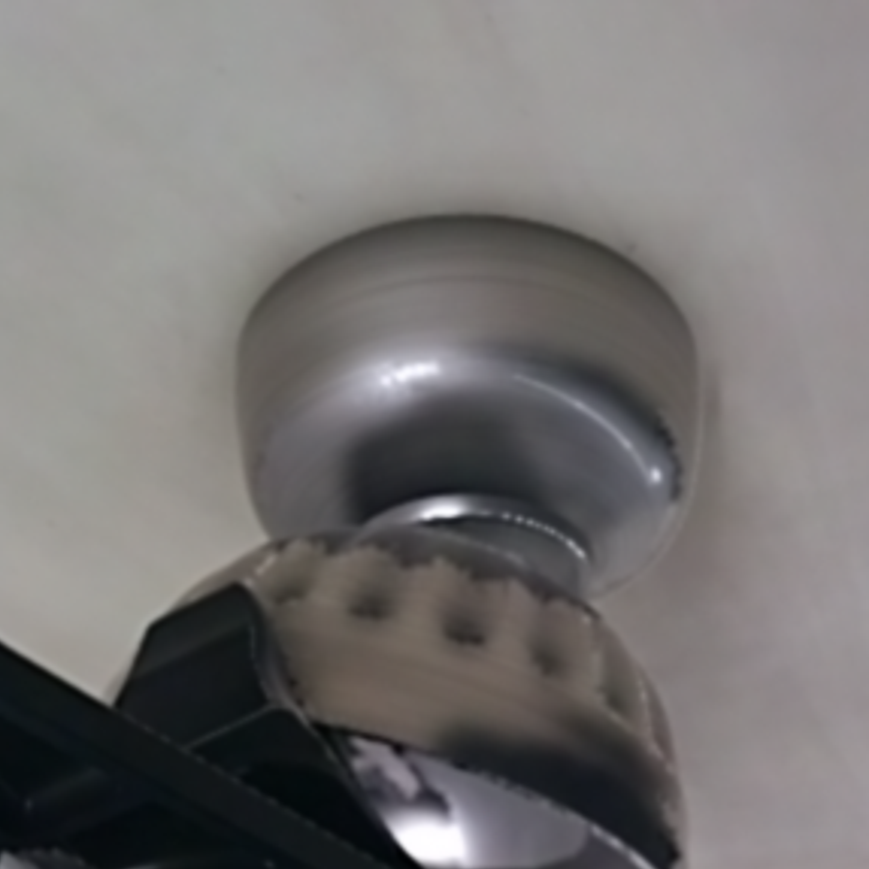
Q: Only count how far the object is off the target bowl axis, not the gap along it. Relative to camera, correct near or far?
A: Far
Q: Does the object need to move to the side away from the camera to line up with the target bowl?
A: Yes
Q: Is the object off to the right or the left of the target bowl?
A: It's off to the left.
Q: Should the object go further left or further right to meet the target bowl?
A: right
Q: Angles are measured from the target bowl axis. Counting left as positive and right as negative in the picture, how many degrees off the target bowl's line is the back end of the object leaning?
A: 13°
